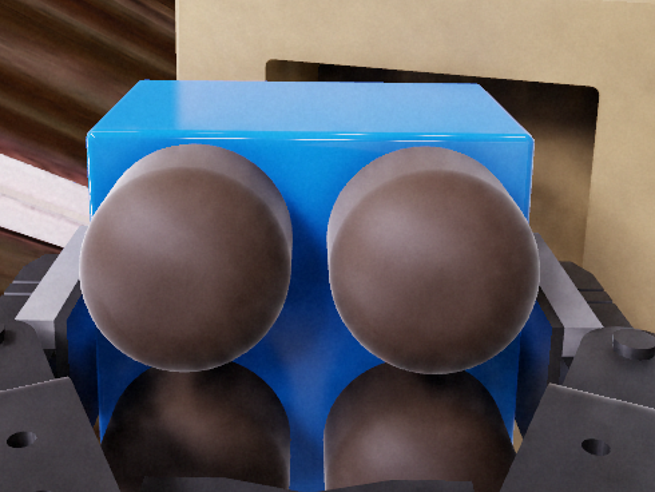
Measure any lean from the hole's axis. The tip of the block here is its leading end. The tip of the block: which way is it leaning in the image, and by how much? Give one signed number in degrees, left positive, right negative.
21°
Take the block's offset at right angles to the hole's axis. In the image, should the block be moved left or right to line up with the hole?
Right
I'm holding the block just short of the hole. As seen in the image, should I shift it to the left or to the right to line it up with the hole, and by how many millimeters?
To the right, 17 mm
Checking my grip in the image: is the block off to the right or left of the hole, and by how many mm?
Left, 17 mm
